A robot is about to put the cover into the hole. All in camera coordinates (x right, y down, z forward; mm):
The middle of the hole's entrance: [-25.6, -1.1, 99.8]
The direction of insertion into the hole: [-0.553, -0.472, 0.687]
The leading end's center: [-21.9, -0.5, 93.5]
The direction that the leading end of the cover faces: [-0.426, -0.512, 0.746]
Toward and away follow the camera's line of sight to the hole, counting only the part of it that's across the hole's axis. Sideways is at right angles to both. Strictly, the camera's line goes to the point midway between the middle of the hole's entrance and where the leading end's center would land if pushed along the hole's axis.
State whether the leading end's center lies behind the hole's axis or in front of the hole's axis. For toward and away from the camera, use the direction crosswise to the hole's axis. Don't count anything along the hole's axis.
in front
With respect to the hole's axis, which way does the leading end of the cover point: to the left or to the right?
right
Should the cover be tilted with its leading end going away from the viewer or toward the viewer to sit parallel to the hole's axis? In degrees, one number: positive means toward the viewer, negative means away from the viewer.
4
